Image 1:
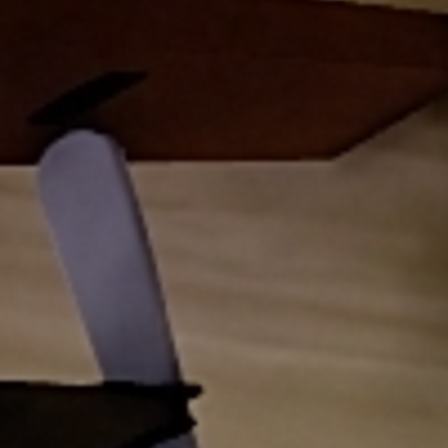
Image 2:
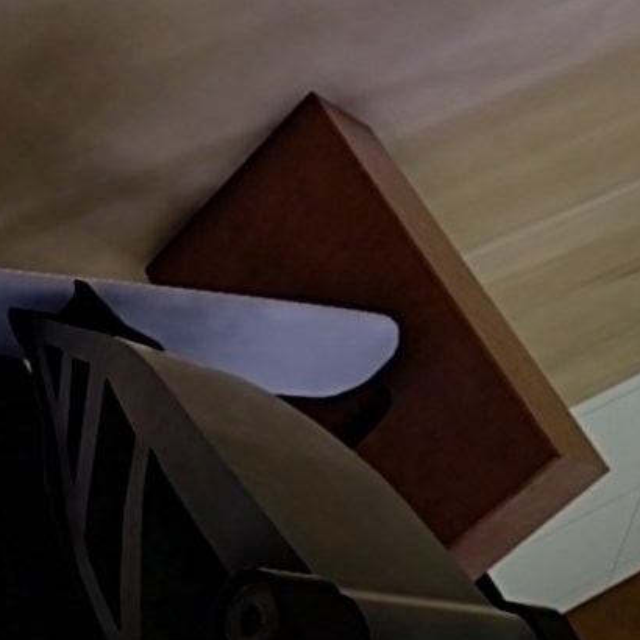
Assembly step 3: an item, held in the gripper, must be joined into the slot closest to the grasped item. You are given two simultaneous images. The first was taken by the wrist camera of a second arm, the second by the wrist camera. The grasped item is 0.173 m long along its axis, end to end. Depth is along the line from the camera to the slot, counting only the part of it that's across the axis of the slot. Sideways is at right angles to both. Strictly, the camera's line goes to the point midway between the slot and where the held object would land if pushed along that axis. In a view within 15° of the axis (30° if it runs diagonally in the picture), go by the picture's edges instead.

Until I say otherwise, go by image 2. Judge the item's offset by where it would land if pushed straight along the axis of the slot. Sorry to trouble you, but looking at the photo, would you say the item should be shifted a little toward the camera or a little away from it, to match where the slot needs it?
away
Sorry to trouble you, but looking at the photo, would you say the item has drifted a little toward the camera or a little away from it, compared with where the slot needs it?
toward
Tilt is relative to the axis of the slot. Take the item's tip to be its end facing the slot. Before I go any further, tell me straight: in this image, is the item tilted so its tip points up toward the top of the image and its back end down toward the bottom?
Yes
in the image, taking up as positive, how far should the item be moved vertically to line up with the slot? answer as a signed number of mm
-13.5 mm
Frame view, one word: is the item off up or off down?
up
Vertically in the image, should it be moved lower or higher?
Lower
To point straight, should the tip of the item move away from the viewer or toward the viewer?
toward
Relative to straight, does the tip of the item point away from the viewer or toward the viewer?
away
